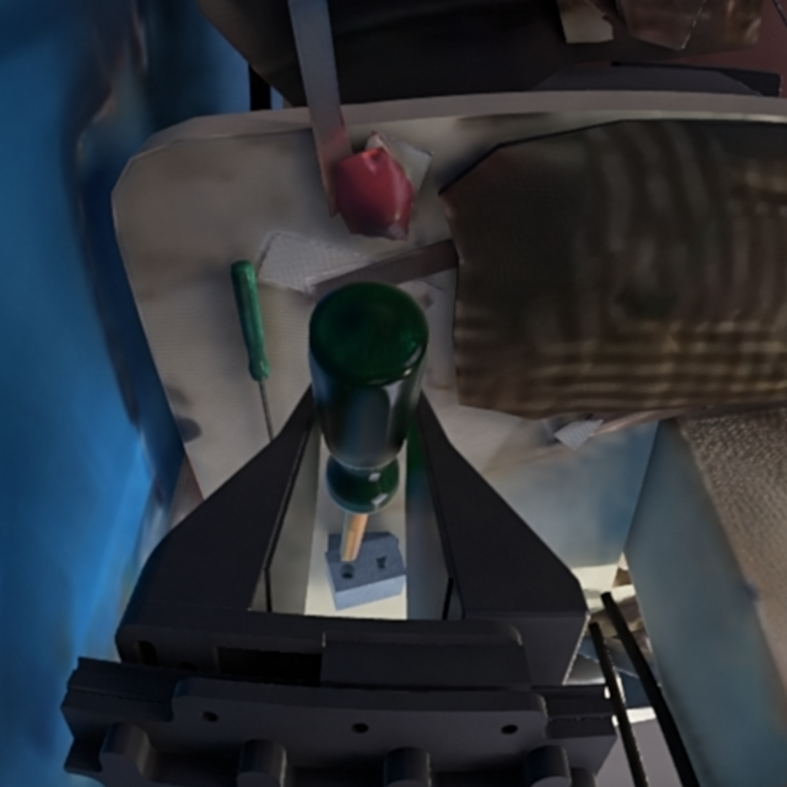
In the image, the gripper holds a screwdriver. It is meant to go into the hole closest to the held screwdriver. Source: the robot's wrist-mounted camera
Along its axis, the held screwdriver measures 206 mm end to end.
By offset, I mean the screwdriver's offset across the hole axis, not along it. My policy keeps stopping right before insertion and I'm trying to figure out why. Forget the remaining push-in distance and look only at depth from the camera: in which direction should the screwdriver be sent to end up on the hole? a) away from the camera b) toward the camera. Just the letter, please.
b

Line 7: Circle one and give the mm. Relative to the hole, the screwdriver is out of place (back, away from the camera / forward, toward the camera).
Back, away from the camera, 6 mm

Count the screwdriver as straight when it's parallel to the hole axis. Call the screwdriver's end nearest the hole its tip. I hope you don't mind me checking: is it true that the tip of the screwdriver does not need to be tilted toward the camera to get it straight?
No

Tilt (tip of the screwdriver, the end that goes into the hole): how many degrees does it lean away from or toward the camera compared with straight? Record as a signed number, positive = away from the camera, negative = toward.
5°

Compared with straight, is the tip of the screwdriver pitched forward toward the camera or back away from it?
The tip is pitched back away from the camera.
